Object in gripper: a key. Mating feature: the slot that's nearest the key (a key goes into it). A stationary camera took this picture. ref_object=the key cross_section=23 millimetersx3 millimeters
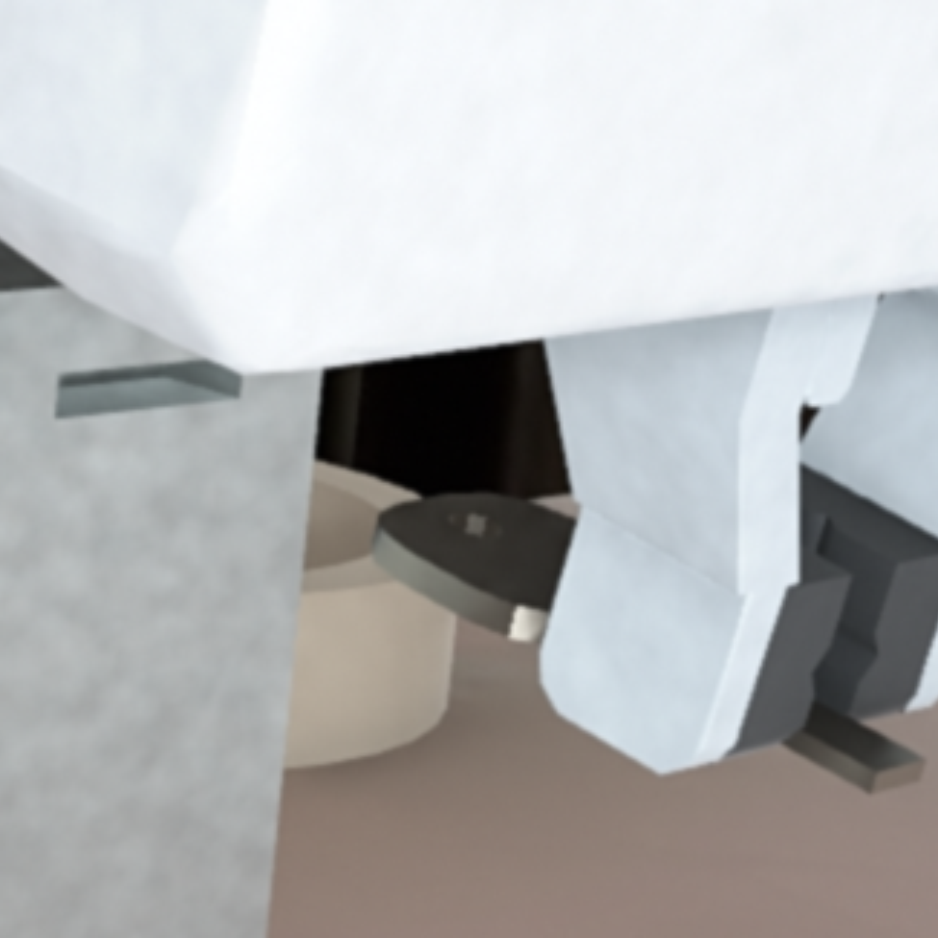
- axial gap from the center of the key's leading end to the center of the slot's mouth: 34.9 mm

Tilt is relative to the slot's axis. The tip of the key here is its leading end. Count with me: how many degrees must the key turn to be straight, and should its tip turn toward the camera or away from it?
5 degrees, away from the camera.
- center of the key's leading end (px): (422, 513)

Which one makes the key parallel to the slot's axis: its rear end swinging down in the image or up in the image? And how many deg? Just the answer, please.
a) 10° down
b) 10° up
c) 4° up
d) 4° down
b

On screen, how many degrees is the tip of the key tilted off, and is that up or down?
10°, up
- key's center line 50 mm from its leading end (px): (860, 755)
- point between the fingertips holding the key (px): (731, 723)
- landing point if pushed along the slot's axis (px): (151, 430)

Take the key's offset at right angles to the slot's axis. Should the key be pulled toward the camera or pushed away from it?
pulled
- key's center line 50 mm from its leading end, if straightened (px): (871, 650)
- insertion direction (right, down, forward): [-0.72, -0.19, 0.67]

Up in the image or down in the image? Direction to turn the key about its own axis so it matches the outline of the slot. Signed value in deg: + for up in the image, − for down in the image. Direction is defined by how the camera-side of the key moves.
1

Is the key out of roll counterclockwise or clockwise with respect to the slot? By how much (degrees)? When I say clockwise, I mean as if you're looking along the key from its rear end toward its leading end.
counterclockwise, 1°
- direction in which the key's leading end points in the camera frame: [-0.71, -0.37, 0.60]
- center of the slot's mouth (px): (151, 386)
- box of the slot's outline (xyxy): [54, 355, 244, 419]
